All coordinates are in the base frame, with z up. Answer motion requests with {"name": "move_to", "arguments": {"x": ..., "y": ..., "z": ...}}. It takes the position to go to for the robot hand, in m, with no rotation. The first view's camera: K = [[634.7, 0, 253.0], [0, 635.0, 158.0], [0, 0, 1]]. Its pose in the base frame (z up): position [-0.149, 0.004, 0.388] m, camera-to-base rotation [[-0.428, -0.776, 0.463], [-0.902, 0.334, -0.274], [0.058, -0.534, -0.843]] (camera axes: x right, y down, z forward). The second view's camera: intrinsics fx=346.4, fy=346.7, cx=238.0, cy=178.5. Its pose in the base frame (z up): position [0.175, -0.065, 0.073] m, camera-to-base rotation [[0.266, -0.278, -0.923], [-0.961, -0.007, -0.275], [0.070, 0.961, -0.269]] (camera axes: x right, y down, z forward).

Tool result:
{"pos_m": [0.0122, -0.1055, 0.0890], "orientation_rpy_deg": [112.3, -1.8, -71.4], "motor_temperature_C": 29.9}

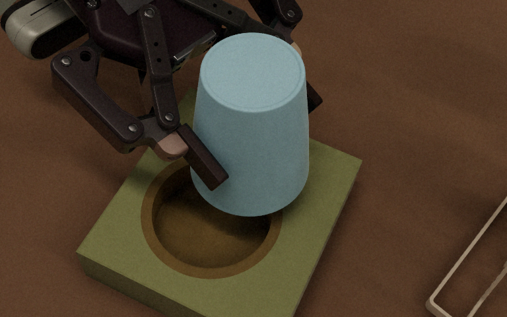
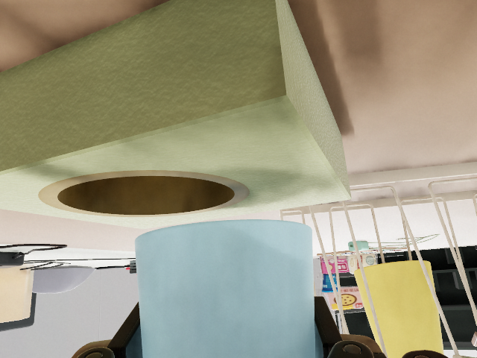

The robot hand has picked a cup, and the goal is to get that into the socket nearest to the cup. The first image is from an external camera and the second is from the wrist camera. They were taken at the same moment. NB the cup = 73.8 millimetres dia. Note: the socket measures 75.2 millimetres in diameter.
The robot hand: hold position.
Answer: {"name": "move_to", "arguments": {"x": 0.0122, "y": -0.1055, "z": 0.0890}}
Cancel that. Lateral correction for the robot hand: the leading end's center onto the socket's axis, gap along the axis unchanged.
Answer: {"name": "move_to", "arguments": {"x": 0.0008, "y": -0.0756, "z": 0.0890}}
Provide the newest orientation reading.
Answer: [112.3, -1.8, -71.4]
